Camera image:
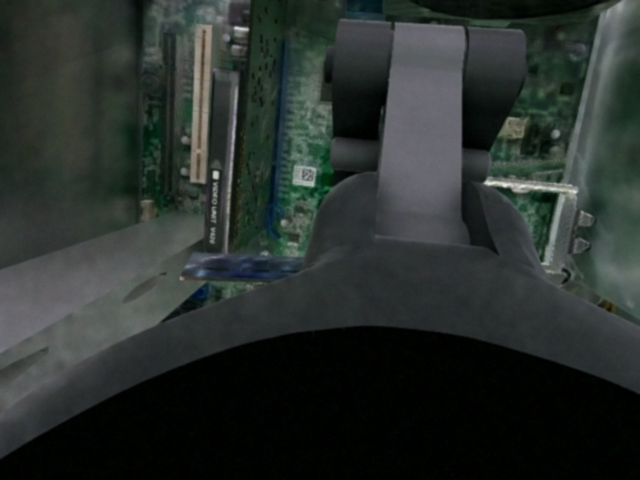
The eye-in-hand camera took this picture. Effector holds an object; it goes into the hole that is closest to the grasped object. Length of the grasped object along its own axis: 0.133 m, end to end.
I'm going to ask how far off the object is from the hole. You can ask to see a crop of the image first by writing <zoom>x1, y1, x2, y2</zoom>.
<zoom>70, 130, 320, 380</zoom>
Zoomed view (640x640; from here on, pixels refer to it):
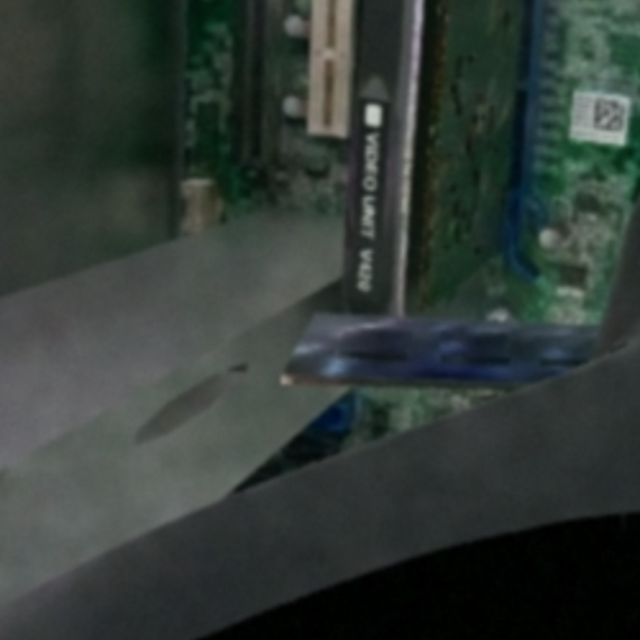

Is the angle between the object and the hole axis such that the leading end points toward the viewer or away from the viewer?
Toward

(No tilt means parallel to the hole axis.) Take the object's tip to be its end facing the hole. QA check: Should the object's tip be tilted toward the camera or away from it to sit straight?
The tip should be tilted 13° away from the camera.

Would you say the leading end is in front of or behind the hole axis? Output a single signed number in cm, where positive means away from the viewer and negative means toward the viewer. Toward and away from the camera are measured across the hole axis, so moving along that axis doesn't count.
0.00

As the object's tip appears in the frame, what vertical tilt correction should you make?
Tip tilted up

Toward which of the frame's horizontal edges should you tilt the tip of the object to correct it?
Toward the top edge

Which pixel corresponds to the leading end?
x=299, y=345

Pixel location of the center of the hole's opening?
x=196, y=399

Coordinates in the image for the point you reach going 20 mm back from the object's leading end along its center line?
x=445, y=350

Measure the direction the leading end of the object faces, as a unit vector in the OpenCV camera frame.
[-0.98, -0.05, -0.17]

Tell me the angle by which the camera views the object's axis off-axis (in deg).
83

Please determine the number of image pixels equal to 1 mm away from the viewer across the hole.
3.3

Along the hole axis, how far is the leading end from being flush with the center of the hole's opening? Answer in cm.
1.31 cm

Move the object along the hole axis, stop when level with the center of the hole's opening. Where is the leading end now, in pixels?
x=209, y=333

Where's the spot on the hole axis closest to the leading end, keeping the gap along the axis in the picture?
x=288, y=412
